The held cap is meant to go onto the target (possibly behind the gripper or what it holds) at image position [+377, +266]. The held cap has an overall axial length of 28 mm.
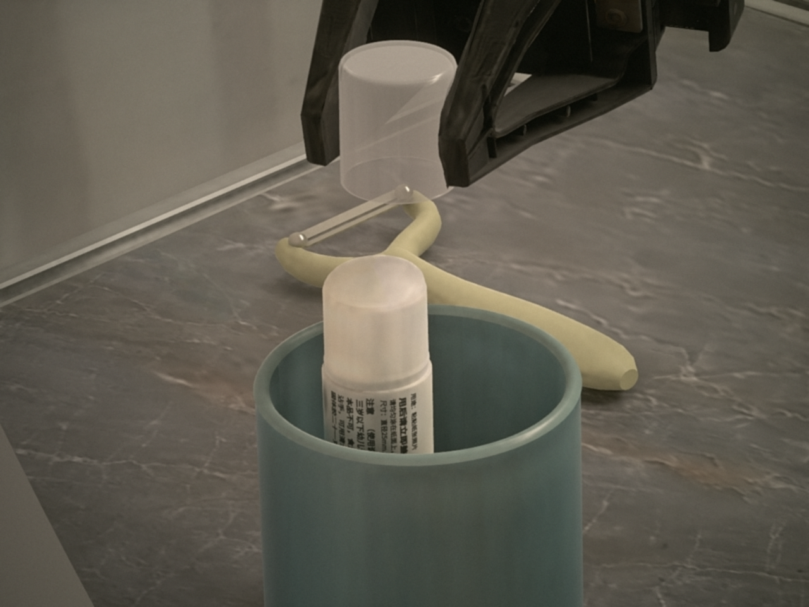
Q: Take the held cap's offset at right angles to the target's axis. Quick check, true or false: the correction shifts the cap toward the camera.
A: False
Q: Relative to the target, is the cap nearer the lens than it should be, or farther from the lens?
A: Nearer
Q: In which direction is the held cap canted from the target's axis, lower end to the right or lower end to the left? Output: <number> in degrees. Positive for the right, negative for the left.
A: -1
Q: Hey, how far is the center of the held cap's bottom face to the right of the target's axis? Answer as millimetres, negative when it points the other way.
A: 5.5
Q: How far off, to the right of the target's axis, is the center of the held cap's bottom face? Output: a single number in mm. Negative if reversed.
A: 5.5
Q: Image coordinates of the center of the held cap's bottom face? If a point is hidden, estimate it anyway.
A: (399, 179)
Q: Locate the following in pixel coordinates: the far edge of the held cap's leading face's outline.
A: (398, 155)
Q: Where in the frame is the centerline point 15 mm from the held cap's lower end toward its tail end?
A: (398, 116)
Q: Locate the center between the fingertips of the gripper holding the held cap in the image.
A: (387, 147)
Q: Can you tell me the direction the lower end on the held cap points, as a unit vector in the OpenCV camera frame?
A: [0.01, 0.89, 0.45]
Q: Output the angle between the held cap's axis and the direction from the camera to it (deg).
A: 66
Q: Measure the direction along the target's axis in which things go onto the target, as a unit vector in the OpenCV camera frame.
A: [0.03, 0.89, 0.46]
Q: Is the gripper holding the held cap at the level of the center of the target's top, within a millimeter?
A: No
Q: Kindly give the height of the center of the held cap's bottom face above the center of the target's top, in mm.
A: 24.1
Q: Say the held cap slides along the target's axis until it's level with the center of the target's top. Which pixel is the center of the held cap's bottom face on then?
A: (402, 278)
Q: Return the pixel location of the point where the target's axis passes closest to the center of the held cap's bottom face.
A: (373, 167)
